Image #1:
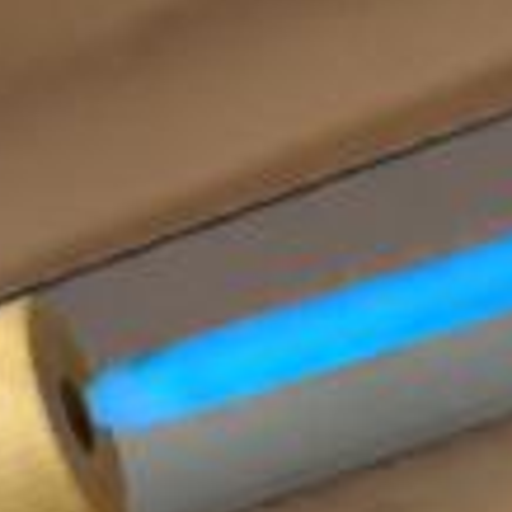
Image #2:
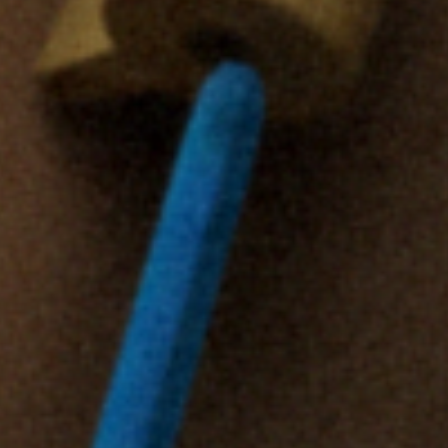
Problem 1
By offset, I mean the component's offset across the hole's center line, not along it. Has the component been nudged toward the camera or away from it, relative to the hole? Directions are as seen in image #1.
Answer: Away from it

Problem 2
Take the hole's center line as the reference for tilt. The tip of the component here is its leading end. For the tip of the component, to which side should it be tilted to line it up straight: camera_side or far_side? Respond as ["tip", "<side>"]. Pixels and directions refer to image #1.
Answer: ["tip", "far_side"]

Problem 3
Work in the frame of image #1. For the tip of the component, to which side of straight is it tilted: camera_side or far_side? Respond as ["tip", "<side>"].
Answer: ["tip", "camera_side"]

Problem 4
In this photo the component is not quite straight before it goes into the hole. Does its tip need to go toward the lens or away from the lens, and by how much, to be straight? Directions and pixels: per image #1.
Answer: Away from the lens, 7°

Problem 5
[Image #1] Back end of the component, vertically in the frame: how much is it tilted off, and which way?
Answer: 2°, down
